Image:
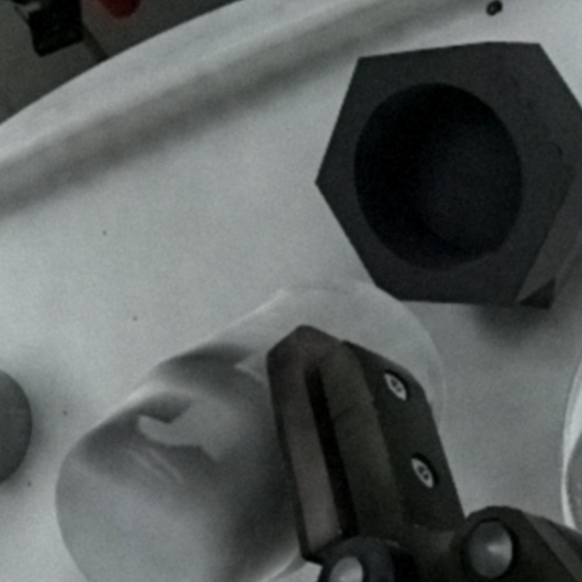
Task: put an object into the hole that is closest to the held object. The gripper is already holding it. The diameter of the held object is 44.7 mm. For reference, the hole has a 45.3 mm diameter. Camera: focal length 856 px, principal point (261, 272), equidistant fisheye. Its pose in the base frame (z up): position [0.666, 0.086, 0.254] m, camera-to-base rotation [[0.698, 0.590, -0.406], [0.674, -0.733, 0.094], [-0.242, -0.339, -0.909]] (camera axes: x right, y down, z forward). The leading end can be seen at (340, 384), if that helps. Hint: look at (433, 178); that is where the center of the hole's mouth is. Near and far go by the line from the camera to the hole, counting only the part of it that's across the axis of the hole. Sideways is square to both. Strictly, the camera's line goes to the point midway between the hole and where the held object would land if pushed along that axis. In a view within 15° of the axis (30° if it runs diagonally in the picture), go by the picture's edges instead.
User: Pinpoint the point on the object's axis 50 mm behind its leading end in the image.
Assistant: (206, 482)
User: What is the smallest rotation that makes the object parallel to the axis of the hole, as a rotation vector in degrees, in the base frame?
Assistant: [8, -5, -5]
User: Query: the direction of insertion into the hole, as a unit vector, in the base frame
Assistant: [0.00, 0.65, -0.76]
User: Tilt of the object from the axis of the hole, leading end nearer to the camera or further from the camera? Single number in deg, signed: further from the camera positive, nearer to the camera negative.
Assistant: 10
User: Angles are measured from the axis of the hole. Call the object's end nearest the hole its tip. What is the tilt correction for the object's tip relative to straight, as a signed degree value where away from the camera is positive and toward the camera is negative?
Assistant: -10°
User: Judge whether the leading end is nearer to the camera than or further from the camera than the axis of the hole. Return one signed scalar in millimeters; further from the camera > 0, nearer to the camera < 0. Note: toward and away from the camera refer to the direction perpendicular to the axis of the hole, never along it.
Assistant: 12
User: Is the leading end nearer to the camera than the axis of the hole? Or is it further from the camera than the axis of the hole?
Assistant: Further
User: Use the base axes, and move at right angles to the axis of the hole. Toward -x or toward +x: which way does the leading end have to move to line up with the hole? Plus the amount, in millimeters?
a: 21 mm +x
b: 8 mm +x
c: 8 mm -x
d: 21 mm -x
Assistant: d
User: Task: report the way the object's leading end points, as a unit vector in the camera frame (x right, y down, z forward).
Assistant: [0.48, -0.19, 0.86]
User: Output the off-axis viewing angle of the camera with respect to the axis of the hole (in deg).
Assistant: 29°
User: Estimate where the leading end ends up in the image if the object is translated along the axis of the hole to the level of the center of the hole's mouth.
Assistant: (448, 320)
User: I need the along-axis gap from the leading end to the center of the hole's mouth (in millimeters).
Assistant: 48 mm
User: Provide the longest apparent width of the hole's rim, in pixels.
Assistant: 190 px
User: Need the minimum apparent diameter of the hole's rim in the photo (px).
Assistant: 166 px
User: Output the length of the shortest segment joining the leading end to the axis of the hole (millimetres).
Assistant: 35 mm
